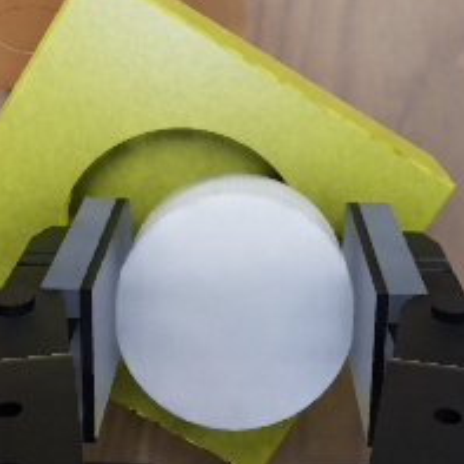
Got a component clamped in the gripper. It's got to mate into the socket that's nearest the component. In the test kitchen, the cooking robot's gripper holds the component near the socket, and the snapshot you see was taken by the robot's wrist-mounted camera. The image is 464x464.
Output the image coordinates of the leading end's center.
[236, 280]
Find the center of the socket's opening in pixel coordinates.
[181, 249]
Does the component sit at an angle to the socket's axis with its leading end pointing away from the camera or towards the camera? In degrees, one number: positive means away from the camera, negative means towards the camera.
6
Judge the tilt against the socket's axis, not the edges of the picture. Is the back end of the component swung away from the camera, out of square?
No
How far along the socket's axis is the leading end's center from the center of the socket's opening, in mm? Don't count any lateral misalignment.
4.0 mm
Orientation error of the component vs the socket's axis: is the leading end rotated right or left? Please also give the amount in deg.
1° right
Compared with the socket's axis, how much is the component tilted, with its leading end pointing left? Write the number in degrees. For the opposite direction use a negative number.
-1
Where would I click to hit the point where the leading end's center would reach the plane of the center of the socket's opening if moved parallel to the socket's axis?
[236, 271]
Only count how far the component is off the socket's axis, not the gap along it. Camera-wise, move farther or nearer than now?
Nearer
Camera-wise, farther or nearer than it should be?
Farther
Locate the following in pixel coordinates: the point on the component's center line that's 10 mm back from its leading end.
[235, 297]
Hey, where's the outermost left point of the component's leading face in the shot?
[126, 273]
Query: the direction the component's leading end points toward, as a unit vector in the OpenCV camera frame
[-0.02, -0.11, 0.99]
